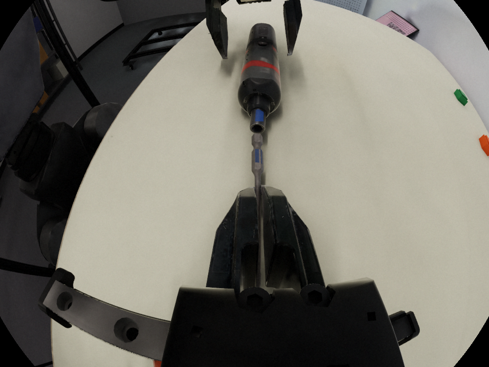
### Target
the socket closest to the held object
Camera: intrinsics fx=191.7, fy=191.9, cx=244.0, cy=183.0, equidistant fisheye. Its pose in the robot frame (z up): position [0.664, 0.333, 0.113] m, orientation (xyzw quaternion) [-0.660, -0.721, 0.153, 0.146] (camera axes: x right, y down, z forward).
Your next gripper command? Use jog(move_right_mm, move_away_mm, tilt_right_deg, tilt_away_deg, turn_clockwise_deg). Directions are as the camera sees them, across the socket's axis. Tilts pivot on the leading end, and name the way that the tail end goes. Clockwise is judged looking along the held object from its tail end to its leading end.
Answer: jog(0.0, 0.6, -4, -3, 0)
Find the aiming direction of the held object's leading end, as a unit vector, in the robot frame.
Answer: [-1.00, -0.07, 0.05]
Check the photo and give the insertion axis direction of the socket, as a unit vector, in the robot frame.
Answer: [-1.00, 0.00, 0.00]
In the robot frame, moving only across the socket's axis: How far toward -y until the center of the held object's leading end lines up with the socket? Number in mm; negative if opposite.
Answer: 0.0
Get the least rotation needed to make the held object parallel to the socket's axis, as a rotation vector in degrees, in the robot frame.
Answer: [0, -3, -4]
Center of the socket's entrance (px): (257, 128)
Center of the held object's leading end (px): (256, 135)
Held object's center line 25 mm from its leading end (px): (257, 170)
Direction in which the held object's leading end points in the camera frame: [0.02, -0.93, 0.37]
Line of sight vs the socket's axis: 49°
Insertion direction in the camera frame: [0.09, -0.91, 0.42]
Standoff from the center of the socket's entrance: 6.3 mm
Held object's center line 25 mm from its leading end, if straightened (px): (254, 169)
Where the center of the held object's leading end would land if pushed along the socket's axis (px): (257, 128)
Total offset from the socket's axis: 0.6 mm
